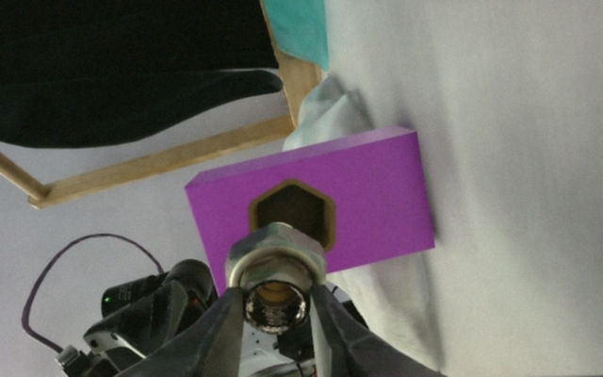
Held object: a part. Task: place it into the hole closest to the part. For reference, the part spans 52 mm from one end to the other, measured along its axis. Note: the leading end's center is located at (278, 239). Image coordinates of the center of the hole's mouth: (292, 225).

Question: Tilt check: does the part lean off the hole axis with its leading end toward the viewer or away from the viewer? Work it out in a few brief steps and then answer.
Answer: If it were straight, the part would be seen about 21° from end-on
It's seen about 29° from end-on
Its rear end leans 29 - 21 = 8° away from the viewer, so its leading end points toward the viewer
So: toward

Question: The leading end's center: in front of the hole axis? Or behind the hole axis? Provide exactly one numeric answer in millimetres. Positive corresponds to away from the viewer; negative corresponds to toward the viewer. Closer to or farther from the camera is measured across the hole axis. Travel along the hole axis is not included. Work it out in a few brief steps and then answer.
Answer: Leading end at (278, 239), hole at (292, 225)
Gap along the axis ≈ 27.2 mm
Pushed straight in, it lands at (278, 221)
Its miss has a component of 4.7 px toward the viewer
Scale that way ≈ 1.7 px/mm
Offset = 4.7 / 1.7 = 2.8 mm
So: -2.8

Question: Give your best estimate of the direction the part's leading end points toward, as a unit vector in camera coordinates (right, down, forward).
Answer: [-0.04, -0.36, 0.93]

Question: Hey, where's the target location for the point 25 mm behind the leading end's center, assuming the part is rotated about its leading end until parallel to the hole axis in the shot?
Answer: (277, 260)
